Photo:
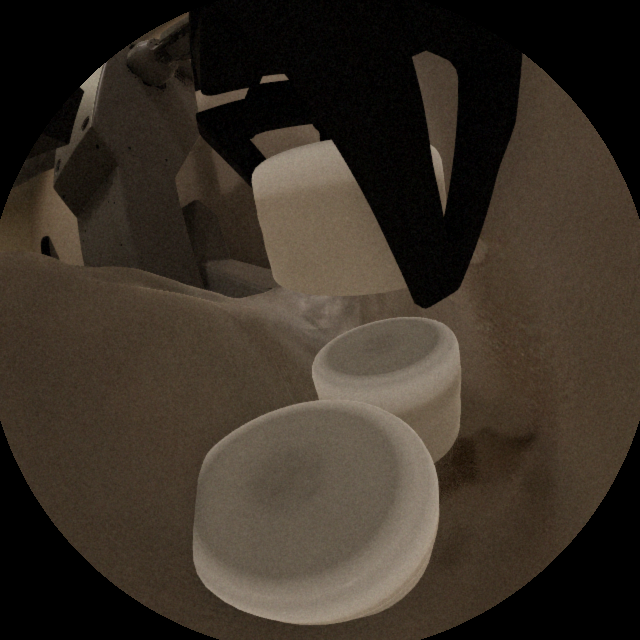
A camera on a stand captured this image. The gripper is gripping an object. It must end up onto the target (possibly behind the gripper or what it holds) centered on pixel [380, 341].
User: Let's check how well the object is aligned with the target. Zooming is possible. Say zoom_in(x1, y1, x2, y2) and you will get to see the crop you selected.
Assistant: zoom_in(220, 70, 530, 380)
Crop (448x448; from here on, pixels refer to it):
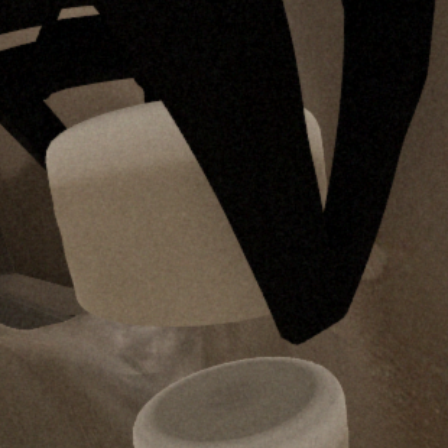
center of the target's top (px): (232, 392)
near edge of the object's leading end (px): (205, 325)
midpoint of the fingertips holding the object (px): (216, 288)
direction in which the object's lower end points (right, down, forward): [0.17, 0.83, 0.54]
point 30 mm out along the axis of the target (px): (200, 267)
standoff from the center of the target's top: 3.01 cm
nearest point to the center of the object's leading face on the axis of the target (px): (200, 267)
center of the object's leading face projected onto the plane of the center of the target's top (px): (232, 393)
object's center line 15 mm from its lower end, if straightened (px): (179, 202)
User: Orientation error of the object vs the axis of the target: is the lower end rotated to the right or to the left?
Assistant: left
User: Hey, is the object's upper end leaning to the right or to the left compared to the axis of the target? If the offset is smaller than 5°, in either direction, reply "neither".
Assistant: right
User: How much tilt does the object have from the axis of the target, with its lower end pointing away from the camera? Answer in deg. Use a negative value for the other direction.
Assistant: 16.5
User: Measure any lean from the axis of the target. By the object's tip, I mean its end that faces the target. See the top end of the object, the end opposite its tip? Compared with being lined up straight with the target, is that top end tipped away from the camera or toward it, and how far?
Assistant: Toward the camera, 16.5 degrees.
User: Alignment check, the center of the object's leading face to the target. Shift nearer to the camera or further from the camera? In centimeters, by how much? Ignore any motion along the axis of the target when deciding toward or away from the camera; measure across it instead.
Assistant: 0.08 cm further
